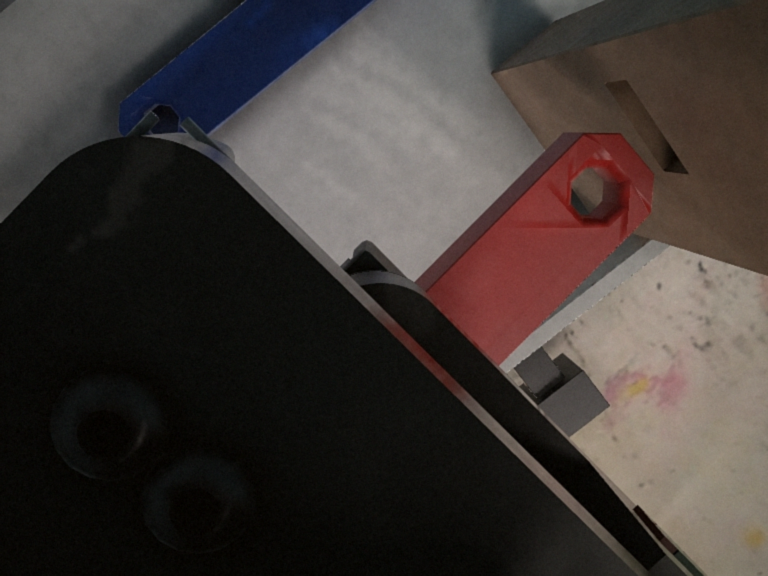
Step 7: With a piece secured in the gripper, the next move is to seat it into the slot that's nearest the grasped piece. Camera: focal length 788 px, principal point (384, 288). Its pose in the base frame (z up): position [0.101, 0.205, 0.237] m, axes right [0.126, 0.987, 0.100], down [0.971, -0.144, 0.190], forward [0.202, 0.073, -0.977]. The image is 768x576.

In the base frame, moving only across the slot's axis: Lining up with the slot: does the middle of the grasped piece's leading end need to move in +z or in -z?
-z

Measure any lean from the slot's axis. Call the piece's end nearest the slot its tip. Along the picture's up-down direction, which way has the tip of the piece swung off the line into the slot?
Upward

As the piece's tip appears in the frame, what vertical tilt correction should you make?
Tip tilted down

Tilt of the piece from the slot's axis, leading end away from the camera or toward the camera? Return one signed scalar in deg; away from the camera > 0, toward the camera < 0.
2

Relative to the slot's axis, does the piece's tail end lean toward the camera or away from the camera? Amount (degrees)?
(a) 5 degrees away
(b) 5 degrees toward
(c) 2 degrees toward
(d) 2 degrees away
c

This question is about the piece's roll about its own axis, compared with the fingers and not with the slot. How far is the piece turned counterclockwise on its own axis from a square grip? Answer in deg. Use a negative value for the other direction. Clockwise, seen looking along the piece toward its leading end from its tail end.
-3

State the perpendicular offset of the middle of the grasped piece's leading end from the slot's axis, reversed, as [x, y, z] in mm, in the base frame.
[0.1, 0.1, -5.9]

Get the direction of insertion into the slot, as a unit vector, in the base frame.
[-0.51, 0.86, 0.00]

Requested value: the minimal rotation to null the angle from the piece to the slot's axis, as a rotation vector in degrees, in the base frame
[3, 2, -6]

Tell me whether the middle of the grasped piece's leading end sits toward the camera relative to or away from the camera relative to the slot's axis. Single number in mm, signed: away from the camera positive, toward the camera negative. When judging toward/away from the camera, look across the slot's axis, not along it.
-5.7

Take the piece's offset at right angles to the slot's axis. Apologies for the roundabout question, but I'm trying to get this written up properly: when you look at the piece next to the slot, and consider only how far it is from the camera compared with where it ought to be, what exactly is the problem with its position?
It's too close to the camera

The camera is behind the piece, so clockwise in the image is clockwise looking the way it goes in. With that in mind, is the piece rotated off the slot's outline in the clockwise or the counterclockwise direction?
It's rotated off in the clockwise direction.

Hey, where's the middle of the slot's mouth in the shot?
(646, 127)

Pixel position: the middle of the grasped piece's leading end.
(626, 153)

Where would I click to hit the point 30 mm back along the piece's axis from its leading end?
(510, 269)

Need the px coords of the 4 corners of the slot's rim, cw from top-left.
(604, 82), (626, 79), (689, 174), (663, 171)

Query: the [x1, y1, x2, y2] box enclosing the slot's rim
[604, 79, 689, 174]

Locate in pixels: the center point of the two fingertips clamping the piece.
(336, 435)

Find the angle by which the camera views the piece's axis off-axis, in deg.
71 degrees

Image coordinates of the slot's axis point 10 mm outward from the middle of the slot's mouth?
(604, 160)

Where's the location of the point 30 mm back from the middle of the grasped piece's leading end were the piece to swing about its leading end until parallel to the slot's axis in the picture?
(496, 255)

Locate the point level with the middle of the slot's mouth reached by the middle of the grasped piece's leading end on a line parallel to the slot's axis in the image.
(659, 127)
